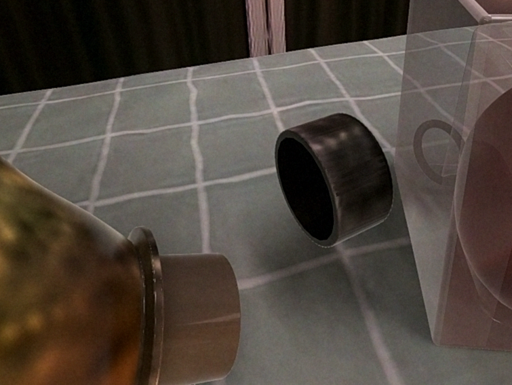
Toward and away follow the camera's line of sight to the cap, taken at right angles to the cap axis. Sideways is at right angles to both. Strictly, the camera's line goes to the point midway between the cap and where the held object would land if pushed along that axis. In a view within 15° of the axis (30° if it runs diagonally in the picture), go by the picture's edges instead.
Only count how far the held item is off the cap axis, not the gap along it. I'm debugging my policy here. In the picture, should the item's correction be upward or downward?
Upward
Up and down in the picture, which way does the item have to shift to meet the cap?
Up
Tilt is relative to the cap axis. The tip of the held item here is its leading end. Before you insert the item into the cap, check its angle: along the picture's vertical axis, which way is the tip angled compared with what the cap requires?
Down
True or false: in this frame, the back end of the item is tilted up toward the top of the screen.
True
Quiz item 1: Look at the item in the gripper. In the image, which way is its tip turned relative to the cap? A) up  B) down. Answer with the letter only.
B
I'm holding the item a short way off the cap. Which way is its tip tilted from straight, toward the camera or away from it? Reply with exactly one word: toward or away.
away
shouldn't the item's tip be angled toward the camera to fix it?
yes
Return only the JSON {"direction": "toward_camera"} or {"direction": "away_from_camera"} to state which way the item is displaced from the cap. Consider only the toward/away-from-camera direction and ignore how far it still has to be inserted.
{"direction": "toward_camera"}
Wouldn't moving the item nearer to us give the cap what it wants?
No
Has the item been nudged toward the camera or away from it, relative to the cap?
Toward it
